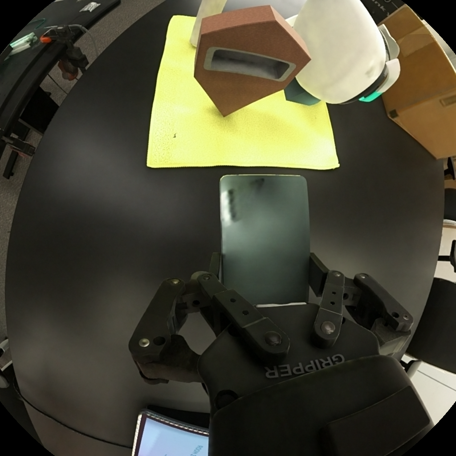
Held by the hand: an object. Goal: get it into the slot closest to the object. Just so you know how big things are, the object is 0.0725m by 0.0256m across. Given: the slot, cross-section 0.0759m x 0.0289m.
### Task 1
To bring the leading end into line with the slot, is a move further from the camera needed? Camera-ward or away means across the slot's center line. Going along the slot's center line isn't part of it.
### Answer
no
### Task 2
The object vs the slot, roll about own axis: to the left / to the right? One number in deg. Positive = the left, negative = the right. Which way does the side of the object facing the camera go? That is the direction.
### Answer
+14
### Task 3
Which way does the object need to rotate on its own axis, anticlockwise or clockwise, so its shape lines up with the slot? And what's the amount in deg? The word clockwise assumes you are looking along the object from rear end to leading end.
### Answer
14 deg clockwise
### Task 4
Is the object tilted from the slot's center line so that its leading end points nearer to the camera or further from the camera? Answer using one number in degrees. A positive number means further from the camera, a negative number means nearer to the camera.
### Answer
+4
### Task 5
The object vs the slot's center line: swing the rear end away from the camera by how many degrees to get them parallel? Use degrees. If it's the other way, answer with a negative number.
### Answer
+4
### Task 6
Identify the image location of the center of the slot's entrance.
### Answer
(250, 64)
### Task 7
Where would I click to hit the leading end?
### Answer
(262, 177)
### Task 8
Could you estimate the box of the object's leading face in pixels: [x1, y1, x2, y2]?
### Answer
[222, 174, 304, 181]
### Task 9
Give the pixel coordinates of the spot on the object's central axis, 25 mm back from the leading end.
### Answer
(264, 206)
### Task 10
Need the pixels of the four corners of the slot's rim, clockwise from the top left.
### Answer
(215, 48), (291, 64), (278, 79), (209, 68)
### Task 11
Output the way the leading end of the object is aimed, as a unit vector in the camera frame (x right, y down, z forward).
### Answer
[-0.03, -1.00, 0.02]
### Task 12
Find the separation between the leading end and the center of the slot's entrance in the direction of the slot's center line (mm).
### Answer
116.8
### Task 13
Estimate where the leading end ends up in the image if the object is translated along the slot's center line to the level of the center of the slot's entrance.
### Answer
(251, 72)
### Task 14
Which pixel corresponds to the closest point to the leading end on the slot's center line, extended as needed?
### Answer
(262, 174)
